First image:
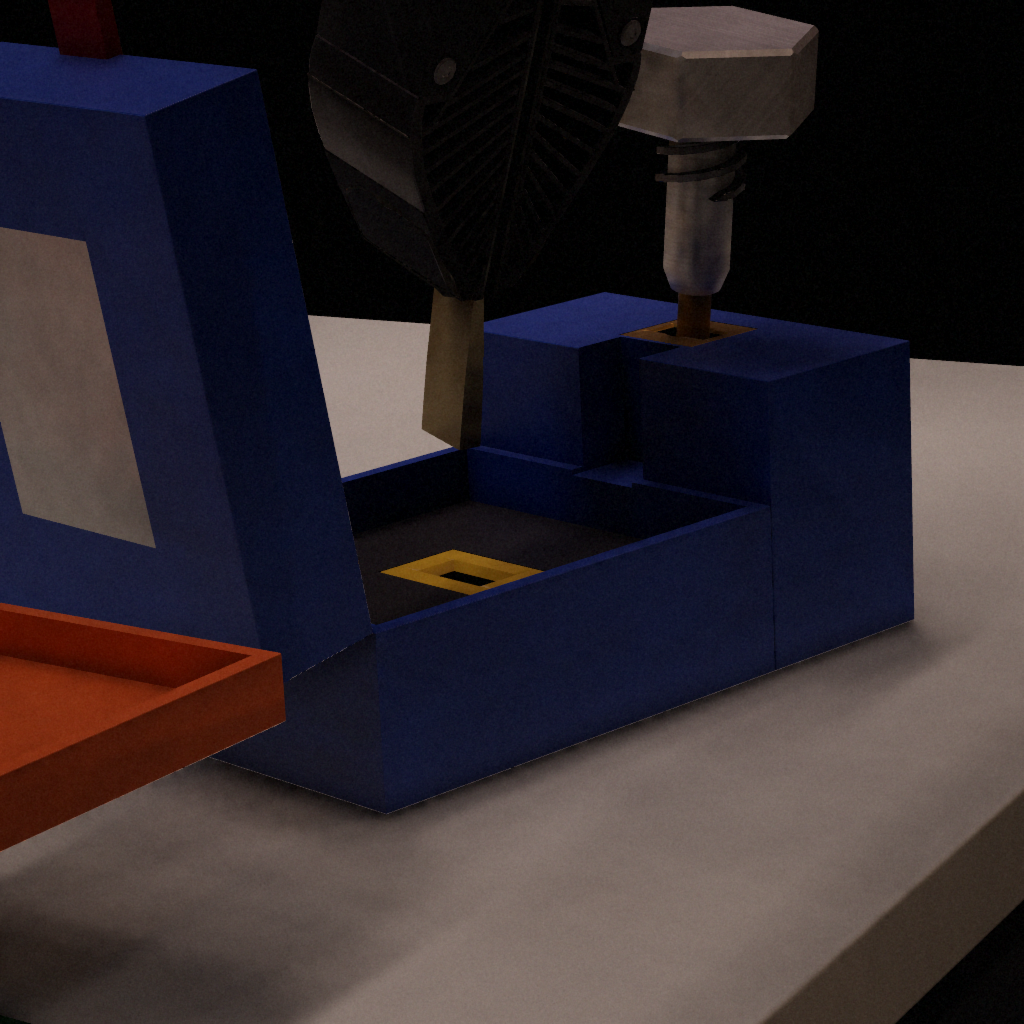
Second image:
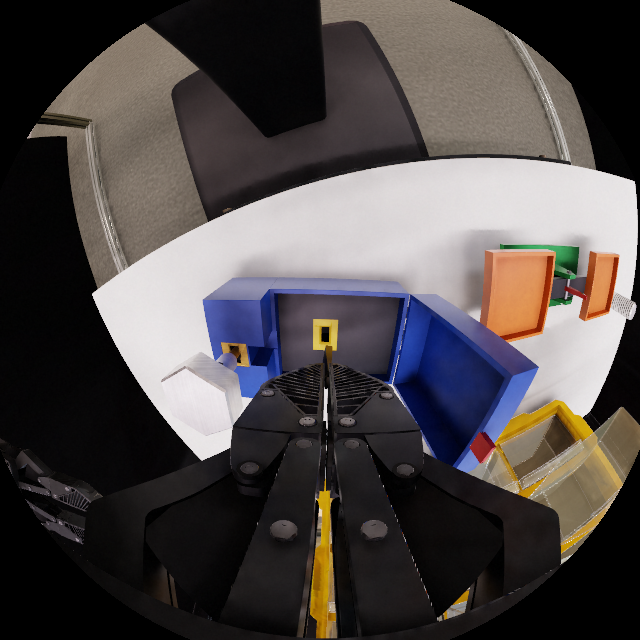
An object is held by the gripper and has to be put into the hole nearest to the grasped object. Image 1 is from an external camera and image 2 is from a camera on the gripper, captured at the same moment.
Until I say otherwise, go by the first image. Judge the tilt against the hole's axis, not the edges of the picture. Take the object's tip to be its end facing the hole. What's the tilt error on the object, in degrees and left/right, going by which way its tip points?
6° left
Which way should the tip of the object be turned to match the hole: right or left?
Right
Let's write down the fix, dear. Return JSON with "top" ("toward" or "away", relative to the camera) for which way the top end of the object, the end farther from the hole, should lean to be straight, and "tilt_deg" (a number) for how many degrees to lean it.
{"top": "away", "tilt_deg": 7}
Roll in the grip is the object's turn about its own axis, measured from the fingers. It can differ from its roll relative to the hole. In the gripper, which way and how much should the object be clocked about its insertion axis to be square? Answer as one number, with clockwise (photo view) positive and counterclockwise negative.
-9°
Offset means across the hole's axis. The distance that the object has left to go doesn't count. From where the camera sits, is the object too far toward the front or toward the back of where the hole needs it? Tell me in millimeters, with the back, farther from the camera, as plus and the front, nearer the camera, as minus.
-1.2 mm
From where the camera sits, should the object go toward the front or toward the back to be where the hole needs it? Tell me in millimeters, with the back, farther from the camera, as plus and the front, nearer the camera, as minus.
+1.2 mm
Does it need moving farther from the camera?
Yes.
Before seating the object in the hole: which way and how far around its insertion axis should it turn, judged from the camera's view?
counterclockwise 8°
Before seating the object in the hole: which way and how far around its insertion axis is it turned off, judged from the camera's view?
clockwise 8°
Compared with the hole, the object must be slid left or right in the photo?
Right
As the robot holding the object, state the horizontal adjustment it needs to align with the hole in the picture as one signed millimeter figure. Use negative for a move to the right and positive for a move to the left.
-1.5 mm
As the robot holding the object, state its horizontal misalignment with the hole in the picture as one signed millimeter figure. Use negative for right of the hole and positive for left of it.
+1.5 mm
